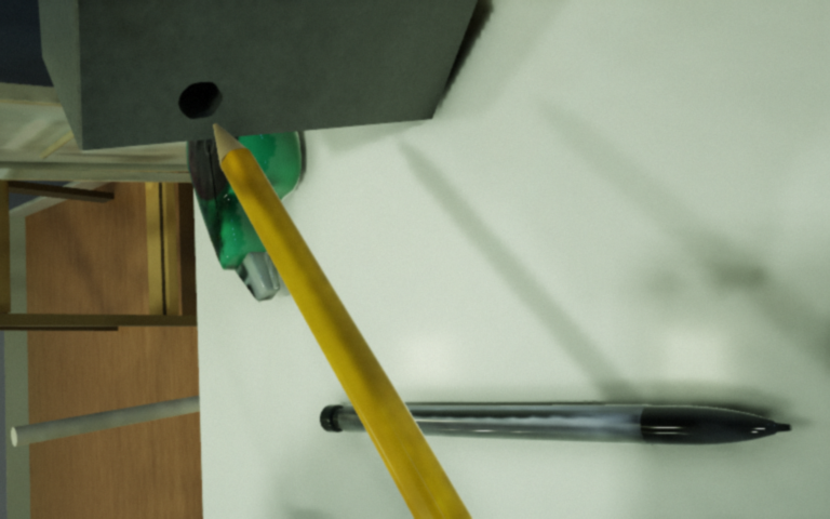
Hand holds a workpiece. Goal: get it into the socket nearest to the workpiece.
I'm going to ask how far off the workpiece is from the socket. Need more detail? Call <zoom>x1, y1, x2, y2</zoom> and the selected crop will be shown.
<zoom>100, 40, 330, 270</zoom>
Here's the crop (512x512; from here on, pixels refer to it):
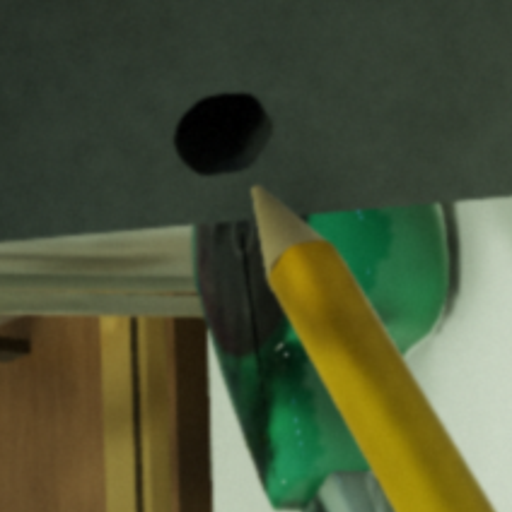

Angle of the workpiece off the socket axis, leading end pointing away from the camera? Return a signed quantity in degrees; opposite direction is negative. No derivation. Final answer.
4

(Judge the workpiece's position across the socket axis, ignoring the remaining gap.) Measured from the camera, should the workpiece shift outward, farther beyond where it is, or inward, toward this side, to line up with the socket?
Outward

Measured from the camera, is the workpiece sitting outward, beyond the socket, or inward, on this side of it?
Inward

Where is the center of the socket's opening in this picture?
(224, 135)

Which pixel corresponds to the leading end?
(256, 187)

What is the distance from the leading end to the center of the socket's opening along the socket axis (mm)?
12.7

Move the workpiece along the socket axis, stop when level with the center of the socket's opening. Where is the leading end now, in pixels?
(211, 110)

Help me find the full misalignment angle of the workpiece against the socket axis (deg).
4
